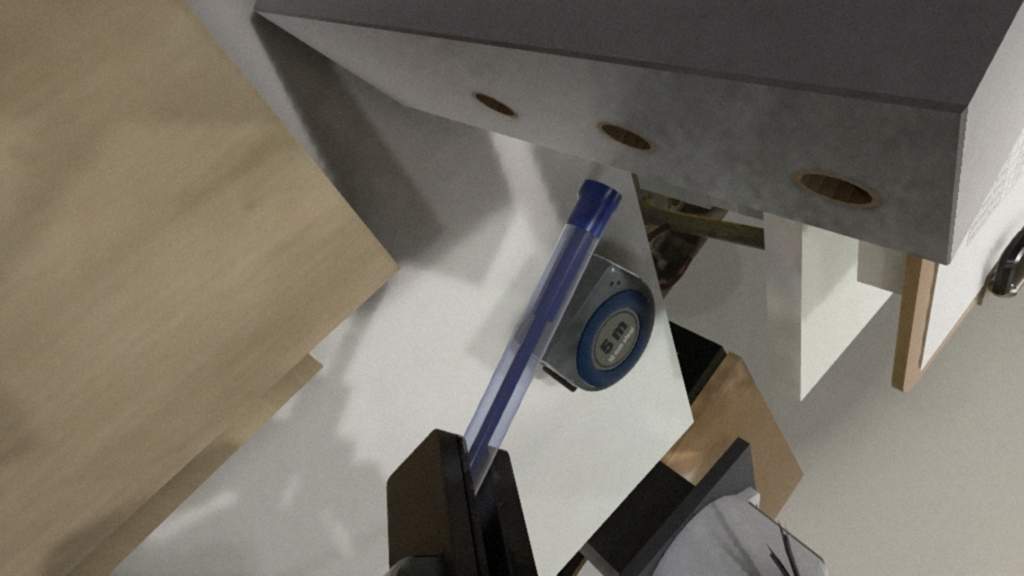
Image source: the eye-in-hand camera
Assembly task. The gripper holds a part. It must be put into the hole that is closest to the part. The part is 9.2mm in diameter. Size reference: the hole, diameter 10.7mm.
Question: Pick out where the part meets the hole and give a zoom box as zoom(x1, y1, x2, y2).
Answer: zoom(500, 120, 730, 350)
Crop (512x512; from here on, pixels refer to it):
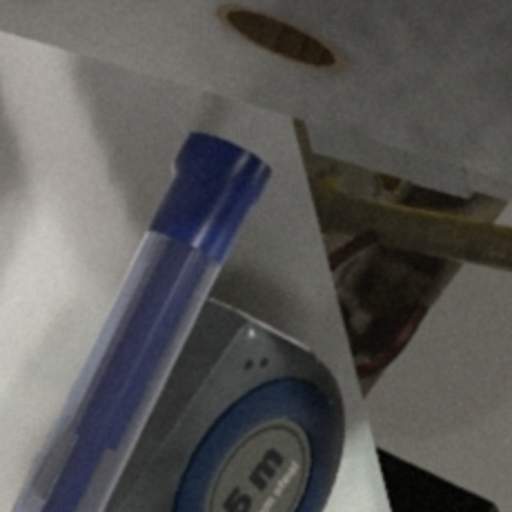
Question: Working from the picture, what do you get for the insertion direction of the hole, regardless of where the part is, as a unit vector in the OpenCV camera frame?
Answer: [0.43, -0.90, -0.08]
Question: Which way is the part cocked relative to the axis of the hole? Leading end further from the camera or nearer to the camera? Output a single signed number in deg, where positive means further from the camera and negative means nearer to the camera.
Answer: 4
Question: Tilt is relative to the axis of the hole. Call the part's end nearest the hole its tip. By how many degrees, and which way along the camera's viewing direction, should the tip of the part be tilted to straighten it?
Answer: 4° toward the camera
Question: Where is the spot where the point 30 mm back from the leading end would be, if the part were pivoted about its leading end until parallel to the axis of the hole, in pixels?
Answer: [93, 439]
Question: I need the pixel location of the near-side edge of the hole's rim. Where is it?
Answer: [287, 24]
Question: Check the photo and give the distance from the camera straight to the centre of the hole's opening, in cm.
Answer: 11.5 cm
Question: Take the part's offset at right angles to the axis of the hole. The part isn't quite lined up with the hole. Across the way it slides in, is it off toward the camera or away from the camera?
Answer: away
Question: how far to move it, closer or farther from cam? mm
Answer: closer, 4.7 mm
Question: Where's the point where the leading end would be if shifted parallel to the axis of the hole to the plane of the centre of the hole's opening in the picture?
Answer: [278, 52]
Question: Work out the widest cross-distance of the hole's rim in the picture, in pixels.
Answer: 118 px
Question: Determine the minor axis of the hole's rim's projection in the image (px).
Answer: 31 px
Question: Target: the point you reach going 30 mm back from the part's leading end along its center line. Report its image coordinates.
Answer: [91, 440]
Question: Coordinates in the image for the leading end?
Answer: [229, 153]
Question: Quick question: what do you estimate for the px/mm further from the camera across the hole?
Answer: 2.9
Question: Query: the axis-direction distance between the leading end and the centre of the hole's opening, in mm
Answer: 10.4 mm
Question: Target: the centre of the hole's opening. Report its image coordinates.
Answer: [280, 39]
